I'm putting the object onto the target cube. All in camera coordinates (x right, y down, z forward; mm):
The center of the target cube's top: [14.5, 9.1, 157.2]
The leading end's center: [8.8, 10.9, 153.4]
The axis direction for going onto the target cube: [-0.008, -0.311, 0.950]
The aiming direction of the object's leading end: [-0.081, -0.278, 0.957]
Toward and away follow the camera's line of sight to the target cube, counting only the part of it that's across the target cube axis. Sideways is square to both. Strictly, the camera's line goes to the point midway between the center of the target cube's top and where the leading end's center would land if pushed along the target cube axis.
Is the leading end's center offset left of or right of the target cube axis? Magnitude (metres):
0.006 m left

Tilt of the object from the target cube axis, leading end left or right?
Left

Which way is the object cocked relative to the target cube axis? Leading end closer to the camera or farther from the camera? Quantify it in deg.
1° farther
